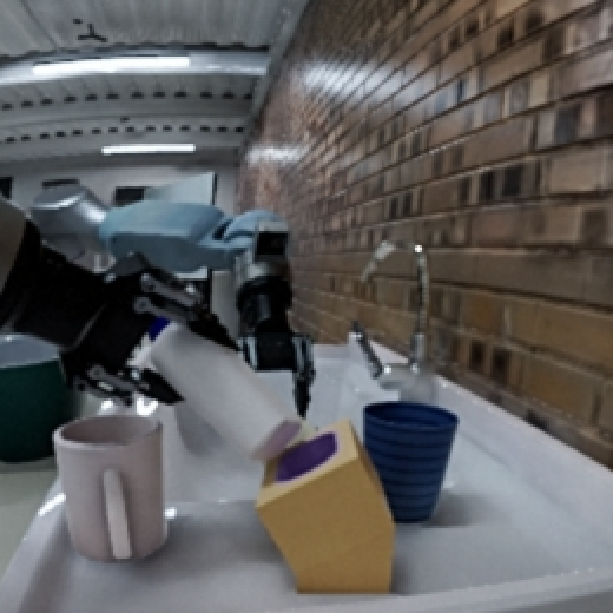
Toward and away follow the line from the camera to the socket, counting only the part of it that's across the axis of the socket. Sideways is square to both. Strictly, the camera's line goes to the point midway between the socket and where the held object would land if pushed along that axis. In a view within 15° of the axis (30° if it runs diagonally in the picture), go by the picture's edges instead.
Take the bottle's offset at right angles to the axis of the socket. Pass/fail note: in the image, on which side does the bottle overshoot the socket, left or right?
Left
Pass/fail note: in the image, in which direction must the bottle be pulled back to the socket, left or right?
Right
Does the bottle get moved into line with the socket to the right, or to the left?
right
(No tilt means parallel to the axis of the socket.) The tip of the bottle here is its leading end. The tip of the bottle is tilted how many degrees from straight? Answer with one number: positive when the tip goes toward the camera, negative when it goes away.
+24°
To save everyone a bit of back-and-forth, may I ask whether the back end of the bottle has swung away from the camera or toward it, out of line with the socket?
Away
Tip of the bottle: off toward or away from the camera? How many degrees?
Toward, 24°
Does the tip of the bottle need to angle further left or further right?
Further left
